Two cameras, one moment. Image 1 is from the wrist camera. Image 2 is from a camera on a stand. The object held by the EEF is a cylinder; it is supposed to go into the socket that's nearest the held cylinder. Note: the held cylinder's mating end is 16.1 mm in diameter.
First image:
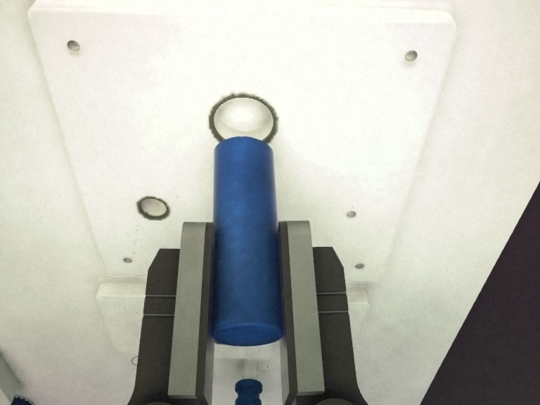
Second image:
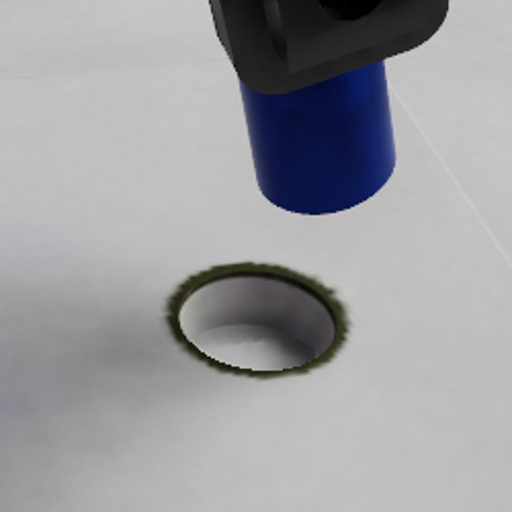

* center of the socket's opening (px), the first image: (243, 123)
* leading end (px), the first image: (243, 152)
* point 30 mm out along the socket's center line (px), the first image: (237, 192)
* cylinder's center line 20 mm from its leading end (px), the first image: (245, 218)
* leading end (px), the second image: (326, 169)
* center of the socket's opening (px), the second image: (257, 318)
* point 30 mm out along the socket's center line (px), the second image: (279, 99)
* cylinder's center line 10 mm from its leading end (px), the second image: (316, 101)
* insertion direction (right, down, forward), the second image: [-0.06, 0.85, 0.52]
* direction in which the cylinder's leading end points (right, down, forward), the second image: [0.17, 0.77, 0.61]
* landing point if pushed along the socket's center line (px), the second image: (309, 318)
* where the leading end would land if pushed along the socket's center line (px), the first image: (247, 107)
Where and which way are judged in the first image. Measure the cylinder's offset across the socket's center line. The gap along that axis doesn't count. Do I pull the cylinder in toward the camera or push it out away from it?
Push it out away from the camera, 6.0 mm.
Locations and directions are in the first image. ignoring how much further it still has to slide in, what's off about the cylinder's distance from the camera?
it's too close
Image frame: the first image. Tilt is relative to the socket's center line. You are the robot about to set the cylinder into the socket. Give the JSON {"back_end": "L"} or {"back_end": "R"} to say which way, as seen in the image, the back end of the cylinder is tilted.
{"back_end": "R"}
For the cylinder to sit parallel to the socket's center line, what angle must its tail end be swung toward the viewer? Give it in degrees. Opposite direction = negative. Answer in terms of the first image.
13.9
